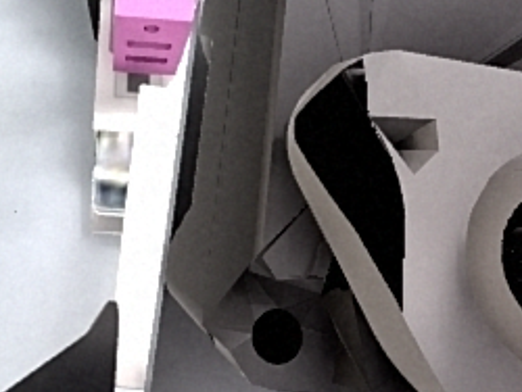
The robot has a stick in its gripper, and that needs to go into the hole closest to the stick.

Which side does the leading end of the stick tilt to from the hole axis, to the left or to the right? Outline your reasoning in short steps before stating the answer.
Leading end at (159, 89)
50 mm back along its center line: (149, 197)
If it were straight, that would be at (154, 209)
The difference has a component of 5.7 px to the left
At about 2.67 px/mm, that's 5.7 / 2.67 = 2.1 mm
Its back end leans asin(2.1 / 50) = 2° that way, so its leading end points to the right
=> Right
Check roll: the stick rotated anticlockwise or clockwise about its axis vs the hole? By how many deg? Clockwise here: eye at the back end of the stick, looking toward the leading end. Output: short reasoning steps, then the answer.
Across its leading end, its midline runs from (140, 86) to (177, 91)
Matched to the hole, that would run from (139, 86) to (178, 91)
So it's rolled about 1° clockwise
=> Clockwise, 1°
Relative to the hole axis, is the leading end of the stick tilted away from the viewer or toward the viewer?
Away
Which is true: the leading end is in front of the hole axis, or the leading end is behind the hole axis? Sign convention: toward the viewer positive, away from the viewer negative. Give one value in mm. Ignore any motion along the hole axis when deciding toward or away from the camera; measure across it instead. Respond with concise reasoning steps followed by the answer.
Leading end at (159, 89), hole at (148, 45)
Gap along the axis ≈ 19.9 mm
Pushed straight in, it lands at (160, 45)
Its miss has a component of 0.4 px toward the viewer
Scale that way ≈ 1.04 px/mm
Offset = 0.4 / 1.04 = 0.4 mm
=> 0.4
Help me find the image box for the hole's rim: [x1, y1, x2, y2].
[125, 40, 172, 50]
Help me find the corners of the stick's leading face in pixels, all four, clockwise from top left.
(140, 83), (178, 89), (177, 93), (139, 88)
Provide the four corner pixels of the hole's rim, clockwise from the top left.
(126, 40), (172, 43), (170, 50), (125, 46)
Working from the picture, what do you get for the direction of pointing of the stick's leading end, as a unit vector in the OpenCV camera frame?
[0.07, -0.83, 0.56]
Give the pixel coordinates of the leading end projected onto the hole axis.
(146, 88)
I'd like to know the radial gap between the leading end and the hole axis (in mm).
5.1 mm
